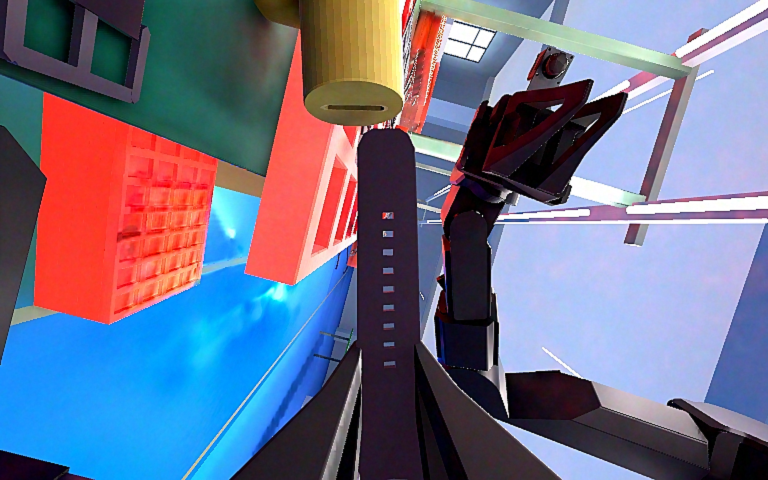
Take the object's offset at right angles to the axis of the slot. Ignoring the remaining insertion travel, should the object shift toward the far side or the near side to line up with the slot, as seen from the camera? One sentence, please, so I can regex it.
It should shift toward the far side.
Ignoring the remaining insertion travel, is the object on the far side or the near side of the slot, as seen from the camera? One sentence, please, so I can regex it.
It is on the near side.
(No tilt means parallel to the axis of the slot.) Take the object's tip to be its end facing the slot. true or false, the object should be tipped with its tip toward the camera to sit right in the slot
true
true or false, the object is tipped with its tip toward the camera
false
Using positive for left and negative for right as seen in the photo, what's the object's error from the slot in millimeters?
-10.8 mm
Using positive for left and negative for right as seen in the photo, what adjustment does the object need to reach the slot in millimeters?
+10.8 mm
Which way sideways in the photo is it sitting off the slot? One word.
right
